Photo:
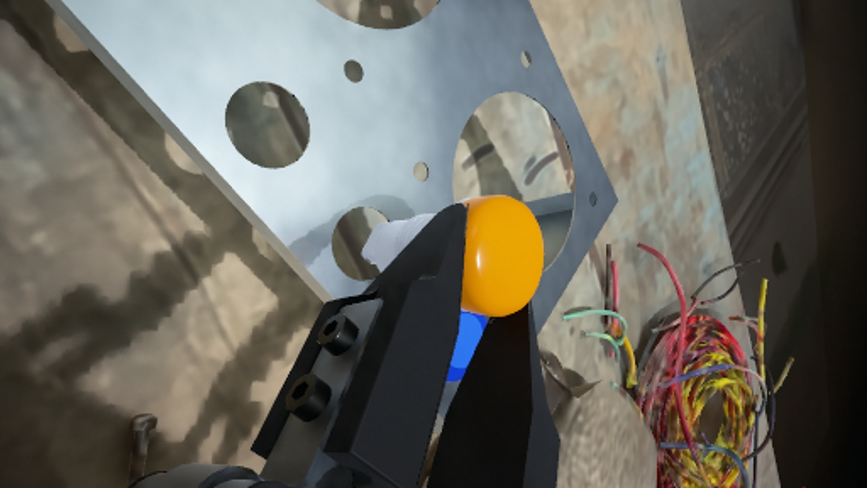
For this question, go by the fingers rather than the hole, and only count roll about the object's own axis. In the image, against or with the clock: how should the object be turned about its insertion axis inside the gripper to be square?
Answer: with the clock
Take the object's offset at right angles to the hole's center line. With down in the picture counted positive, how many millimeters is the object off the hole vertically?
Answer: 1.8 mm
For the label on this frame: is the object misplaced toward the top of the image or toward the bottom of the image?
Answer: Bottom
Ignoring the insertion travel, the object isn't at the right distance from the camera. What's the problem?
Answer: It's too far from the camera.
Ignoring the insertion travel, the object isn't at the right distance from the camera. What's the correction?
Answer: Bring it closer to the camera.
